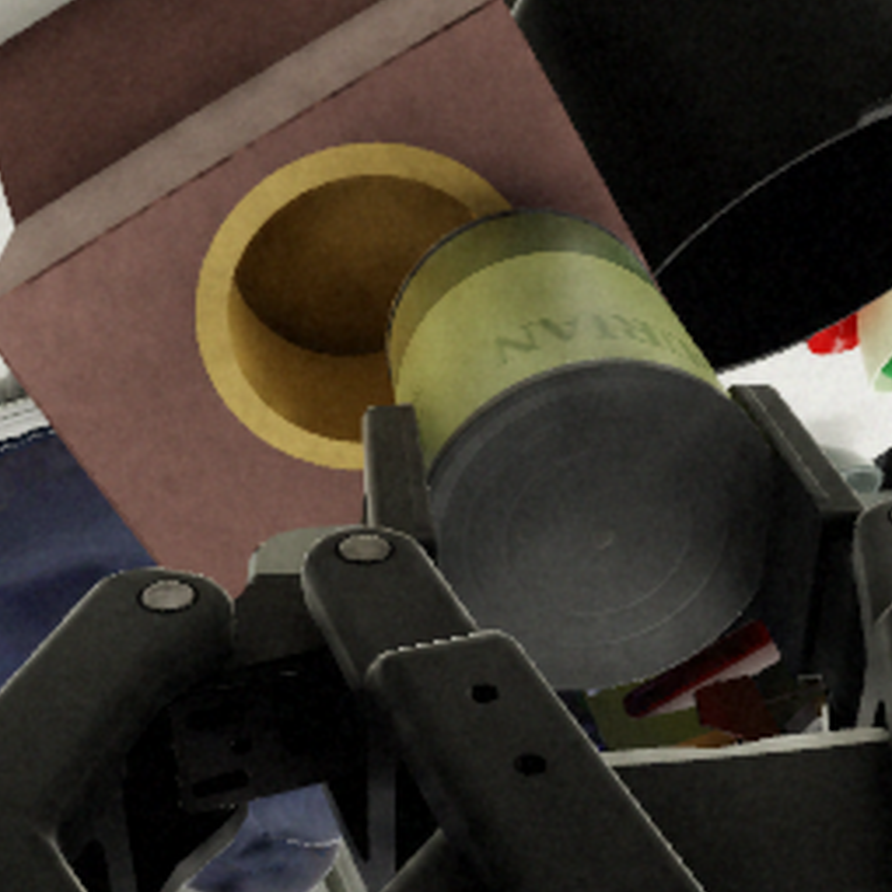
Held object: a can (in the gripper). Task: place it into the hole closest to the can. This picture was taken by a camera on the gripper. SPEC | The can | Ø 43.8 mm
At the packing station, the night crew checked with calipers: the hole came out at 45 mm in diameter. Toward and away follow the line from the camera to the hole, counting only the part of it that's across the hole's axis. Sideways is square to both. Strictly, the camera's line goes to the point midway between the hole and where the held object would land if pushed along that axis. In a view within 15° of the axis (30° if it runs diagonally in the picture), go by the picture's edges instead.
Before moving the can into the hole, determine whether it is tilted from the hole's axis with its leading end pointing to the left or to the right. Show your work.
Leading end at [525, 341]
50 mm back along its center line: [584, 494]
If it were straight, that would be at [608, 493]
The difference has a component of 22.5 px to the left
At about 8.14 px/mm, that's 22.5 / 8.14 = 2.8 mm
Its tail end leans asin(2.8 / 50) = 3° that way, so its leading end points to the right
Final answer: right
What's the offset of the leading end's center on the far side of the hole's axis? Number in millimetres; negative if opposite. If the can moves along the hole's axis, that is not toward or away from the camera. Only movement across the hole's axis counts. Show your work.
Leading end at [525, 341], hole at [371, 313]
Gap along the axis ≈ 4.9 mm
Pushed straight in, it lands at [519, 329]
Its miss has a component of 71.8 px further from the camera
Scale that way ≈ 5.84 px/mm
Offset = 71.8 / 5.84 = 12.3 mm
Final answer: 12.3
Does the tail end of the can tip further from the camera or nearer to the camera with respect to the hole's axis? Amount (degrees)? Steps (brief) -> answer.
If it were straight, the can would be seen about 25° from end-on
It's seen about 24° from end-on
Its tail end leans 25 - 24 = 1° nearer to the camera, so its leading end points further from the camera
Final answer: nearer, 1°
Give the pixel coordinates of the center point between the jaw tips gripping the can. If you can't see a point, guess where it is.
[567, 455]
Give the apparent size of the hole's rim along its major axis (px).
287 px
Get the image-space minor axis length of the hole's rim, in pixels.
265 px
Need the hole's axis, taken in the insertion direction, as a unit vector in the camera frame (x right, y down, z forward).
[-0.07, -0.33, 0.94]
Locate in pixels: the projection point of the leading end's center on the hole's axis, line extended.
[374, 325]
